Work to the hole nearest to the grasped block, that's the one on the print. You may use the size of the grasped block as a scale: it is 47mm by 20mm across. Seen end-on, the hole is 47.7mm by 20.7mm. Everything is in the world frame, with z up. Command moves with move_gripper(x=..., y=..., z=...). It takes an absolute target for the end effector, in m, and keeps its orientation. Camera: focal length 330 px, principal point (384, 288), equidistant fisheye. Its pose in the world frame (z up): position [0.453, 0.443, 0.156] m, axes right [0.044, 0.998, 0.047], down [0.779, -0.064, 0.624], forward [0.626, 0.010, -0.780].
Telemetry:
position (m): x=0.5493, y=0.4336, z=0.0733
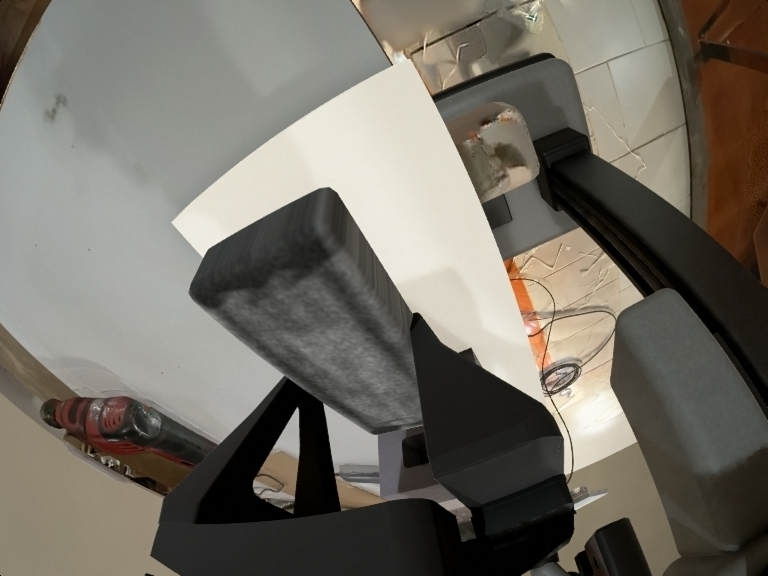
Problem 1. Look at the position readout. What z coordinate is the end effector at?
0.0733 m
